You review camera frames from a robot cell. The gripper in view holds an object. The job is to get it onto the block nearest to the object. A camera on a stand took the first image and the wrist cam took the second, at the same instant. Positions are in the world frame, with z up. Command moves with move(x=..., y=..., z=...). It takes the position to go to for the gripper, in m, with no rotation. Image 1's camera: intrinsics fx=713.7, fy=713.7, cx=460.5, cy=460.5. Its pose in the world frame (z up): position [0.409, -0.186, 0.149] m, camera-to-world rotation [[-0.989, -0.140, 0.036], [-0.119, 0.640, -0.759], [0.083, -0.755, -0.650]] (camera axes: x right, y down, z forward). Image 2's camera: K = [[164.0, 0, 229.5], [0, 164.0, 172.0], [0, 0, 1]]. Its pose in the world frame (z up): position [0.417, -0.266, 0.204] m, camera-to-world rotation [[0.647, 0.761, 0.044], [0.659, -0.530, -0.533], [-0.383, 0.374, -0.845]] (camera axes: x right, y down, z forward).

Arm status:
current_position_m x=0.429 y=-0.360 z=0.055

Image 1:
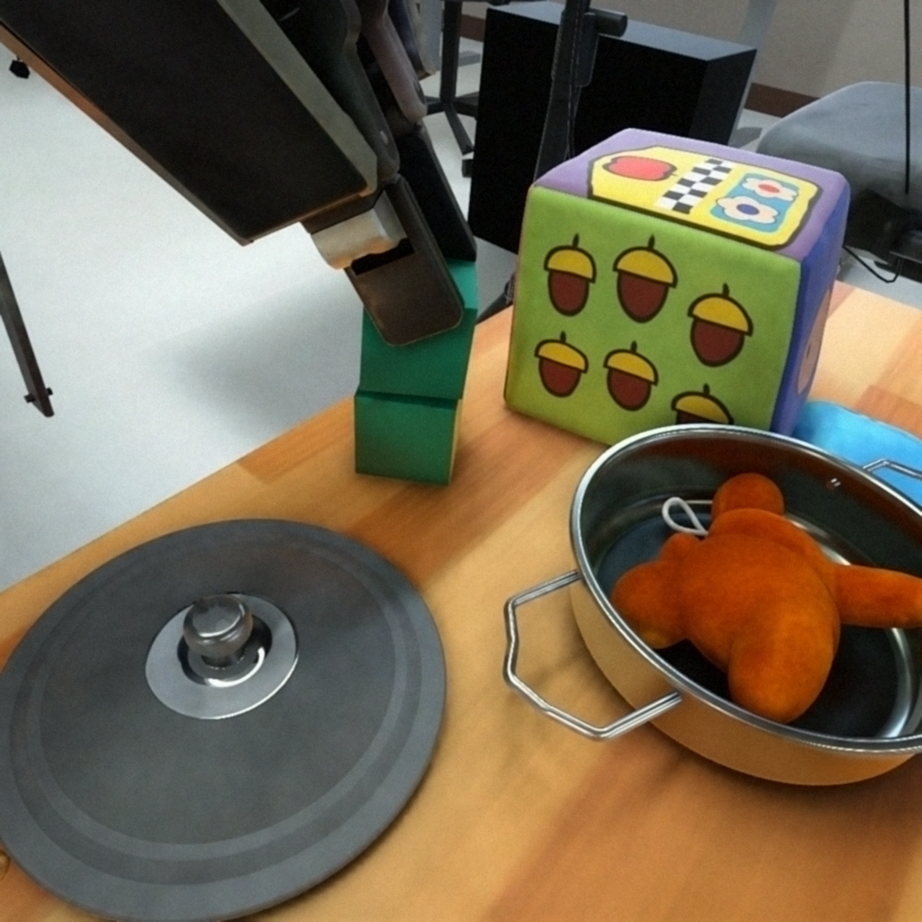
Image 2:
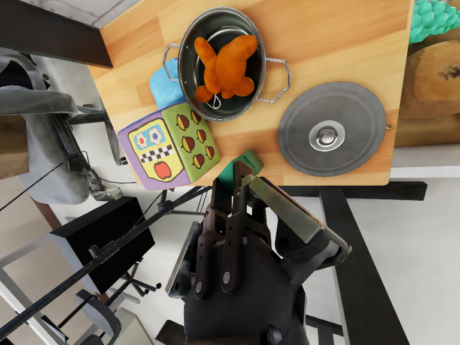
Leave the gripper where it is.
move(x=0.429, y=-0.360, z=0.055)
